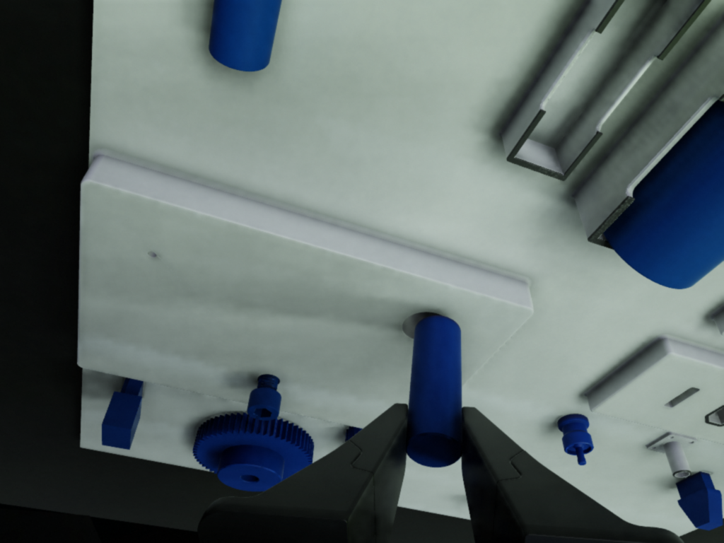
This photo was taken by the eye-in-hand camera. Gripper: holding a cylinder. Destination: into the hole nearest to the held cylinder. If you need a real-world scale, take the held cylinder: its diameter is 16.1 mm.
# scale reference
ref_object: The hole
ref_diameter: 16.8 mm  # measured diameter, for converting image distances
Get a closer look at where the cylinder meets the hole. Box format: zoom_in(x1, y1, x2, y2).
zoom_in(290, 260, 570, 540)
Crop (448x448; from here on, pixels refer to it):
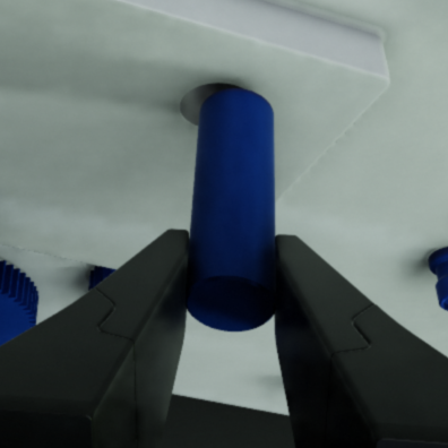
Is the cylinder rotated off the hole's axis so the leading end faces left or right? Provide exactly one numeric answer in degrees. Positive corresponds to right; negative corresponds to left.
4
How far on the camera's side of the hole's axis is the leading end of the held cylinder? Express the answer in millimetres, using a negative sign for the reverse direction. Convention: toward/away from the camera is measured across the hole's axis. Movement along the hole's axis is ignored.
3
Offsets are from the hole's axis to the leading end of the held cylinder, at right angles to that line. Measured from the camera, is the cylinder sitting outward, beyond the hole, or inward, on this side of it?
Inward
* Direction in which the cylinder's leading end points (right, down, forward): [0.13, -0.61, 0.78]
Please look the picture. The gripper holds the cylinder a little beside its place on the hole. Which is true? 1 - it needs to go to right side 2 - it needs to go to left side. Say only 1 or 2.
2
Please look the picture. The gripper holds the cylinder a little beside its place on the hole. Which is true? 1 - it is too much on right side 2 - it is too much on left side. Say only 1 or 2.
1
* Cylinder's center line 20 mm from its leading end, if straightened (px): (241, 193)
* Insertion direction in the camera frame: [0.04, -0.73, 0.68]
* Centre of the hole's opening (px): (217, 107)
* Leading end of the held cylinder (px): (236, 114)
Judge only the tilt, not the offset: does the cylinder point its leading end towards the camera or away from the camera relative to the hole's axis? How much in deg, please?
10° away
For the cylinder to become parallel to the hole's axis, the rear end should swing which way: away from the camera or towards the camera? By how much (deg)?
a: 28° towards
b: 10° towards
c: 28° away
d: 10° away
d
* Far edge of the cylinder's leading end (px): (237, 140)
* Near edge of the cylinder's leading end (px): (235, 86)
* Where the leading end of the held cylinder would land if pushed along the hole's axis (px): (235, 97)
